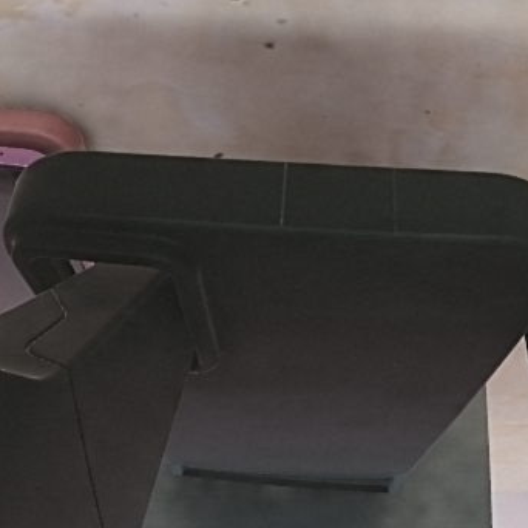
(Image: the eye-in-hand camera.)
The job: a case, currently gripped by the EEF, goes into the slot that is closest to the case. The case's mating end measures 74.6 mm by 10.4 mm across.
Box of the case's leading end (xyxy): [184, 436, 384, 479]
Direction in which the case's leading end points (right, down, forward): [-0.04, 0.60, 0.80]
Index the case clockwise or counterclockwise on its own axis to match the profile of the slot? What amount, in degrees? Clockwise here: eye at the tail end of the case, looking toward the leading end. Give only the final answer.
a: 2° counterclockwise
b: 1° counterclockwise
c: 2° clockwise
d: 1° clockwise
c
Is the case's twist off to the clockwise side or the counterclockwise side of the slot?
counterclockwise
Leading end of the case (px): [285, 459]
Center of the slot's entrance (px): [285, 468]
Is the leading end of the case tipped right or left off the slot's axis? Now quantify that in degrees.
Right, 1°
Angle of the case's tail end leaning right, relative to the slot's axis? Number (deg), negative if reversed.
-1
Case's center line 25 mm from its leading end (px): [284, 441]
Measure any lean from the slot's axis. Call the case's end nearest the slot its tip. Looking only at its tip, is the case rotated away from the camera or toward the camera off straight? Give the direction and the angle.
Away from the camera, 5°
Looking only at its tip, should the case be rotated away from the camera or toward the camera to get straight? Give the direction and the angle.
Toward the camera, 5°
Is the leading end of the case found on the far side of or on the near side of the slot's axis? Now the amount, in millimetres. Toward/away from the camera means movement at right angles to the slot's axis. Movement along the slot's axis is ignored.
Near side, 0.5 mm
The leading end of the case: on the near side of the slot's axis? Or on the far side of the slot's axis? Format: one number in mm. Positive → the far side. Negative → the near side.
-0.5
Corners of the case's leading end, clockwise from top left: [187, 436], [384, 447], [384, 479], [184, 468]
